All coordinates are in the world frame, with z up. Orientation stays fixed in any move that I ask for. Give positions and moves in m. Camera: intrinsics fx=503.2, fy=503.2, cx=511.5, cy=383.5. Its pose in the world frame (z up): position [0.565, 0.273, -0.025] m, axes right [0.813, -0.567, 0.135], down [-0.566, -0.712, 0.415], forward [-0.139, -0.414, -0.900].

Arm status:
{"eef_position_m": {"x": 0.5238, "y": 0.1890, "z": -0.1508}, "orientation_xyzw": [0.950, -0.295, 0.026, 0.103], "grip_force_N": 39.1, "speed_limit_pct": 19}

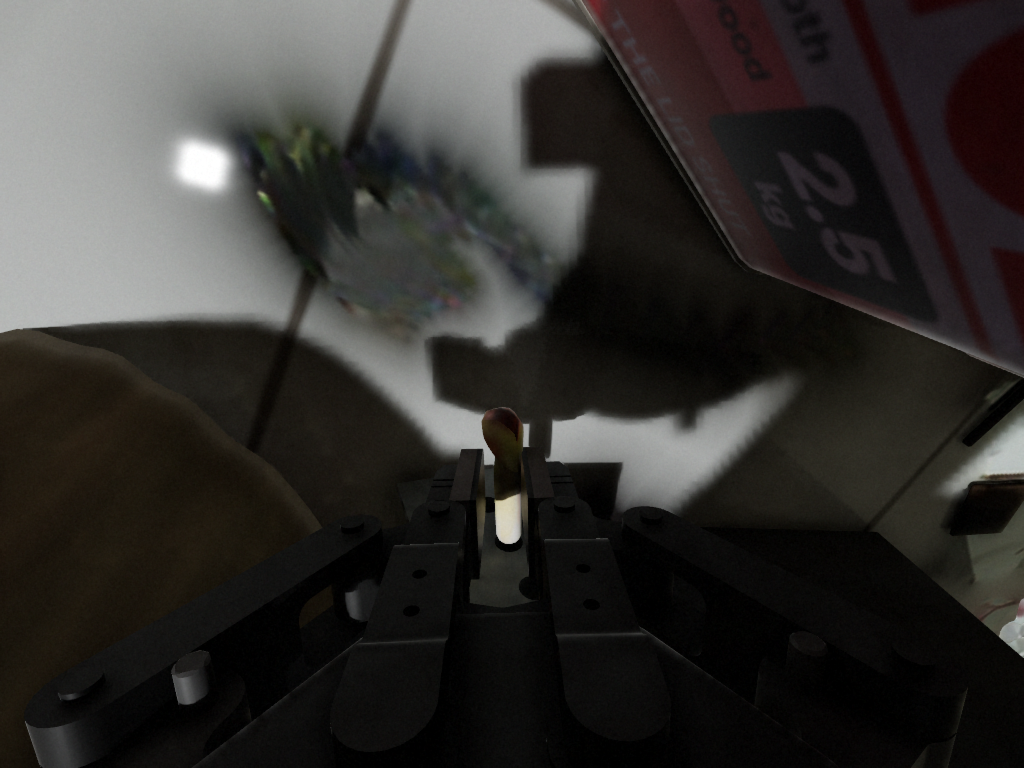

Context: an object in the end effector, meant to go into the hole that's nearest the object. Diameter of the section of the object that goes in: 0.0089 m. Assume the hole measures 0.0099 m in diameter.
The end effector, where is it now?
{"x": 0.5238, "y": 0.1890, "z": -0.1508}
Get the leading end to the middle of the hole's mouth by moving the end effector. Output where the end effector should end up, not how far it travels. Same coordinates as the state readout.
{"x": 0.5223, "y": 0.1872, "z": -0.1502}
